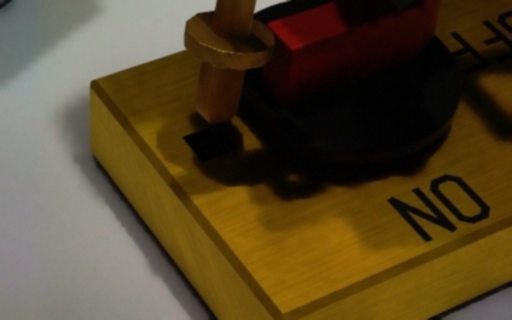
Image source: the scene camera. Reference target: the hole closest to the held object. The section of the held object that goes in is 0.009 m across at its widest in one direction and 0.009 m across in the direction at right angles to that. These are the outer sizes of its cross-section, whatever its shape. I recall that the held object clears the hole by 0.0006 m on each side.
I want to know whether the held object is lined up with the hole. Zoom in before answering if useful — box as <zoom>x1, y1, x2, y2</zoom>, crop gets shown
<zoom>80, 0, 310, 230</zoom>
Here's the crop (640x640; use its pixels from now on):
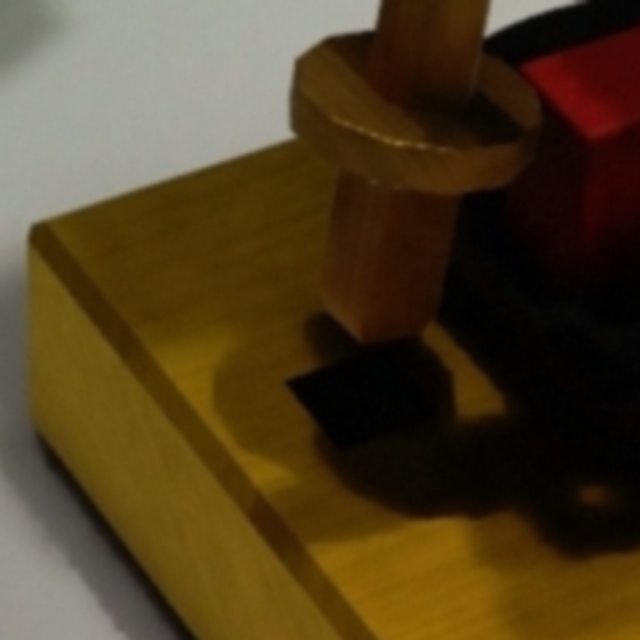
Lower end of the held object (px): (373, 323)
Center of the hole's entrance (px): (361, 398)
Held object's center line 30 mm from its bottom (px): (424, 60)
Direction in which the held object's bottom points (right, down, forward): [-0.18, 0.83, 0.52]
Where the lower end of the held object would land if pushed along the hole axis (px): (367, 409)
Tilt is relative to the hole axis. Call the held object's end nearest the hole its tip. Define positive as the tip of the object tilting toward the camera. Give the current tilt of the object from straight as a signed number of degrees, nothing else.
11
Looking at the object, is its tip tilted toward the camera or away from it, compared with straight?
toward
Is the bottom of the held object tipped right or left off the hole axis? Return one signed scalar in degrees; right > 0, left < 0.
-6
